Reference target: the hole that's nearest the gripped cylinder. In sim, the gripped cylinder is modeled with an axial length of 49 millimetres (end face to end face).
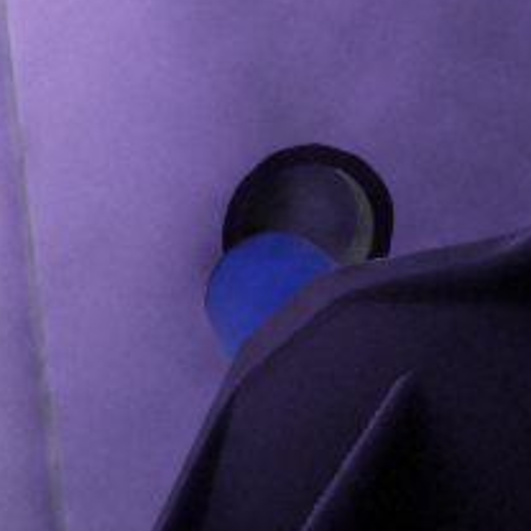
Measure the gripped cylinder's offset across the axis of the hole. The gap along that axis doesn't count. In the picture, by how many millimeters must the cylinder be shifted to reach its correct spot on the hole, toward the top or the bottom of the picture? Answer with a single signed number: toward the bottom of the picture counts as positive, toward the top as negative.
-6 mm
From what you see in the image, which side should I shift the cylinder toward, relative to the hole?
The right
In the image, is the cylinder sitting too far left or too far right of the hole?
Left
